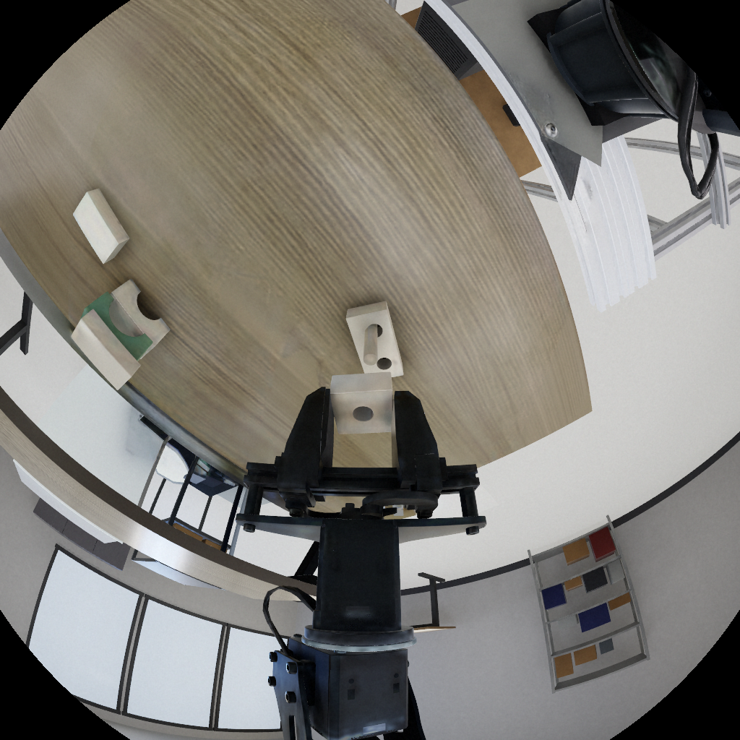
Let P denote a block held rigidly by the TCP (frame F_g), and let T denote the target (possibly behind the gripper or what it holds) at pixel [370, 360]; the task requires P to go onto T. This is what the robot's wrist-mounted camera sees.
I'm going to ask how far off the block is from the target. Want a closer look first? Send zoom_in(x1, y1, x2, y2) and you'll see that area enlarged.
zoom_in(310, 340, 410, 440)
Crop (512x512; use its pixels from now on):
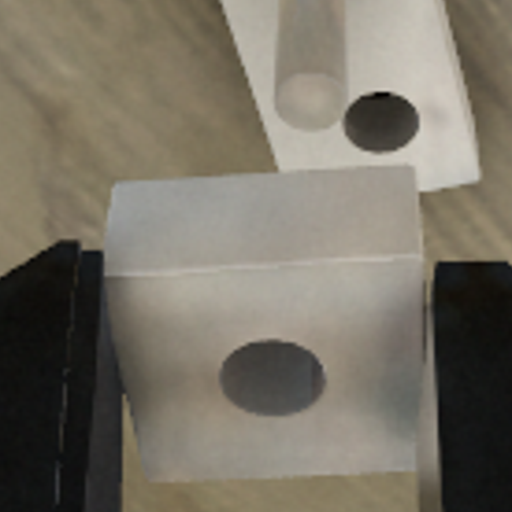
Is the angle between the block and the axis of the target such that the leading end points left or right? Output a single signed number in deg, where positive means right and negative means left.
-1
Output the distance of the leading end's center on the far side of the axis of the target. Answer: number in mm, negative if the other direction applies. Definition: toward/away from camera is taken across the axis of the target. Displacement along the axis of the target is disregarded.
0
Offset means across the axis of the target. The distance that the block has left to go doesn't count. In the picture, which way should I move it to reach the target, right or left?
right
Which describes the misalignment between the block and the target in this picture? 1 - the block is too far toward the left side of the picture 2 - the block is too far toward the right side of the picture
1
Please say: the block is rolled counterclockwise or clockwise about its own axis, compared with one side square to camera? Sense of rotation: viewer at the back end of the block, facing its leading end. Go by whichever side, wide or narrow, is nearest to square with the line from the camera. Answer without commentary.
Counterclockwise
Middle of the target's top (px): (310, 103)
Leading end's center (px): (276, 280)
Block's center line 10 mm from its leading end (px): (274, 345)
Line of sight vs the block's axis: 41 deg
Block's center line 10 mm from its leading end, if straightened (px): (273, 348)
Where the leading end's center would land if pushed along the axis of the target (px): (284, 101)
